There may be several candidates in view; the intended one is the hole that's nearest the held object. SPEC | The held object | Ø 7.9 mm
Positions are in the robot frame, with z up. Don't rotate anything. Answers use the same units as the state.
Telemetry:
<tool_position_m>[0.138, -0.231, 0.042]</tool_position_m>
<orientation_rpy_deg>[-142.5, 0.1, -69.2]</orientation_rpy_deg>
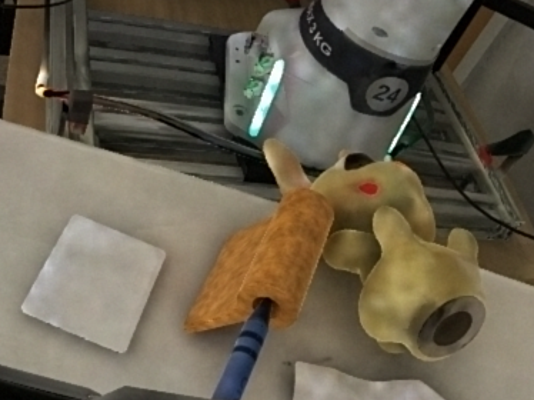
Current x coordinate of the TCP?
0.138 m
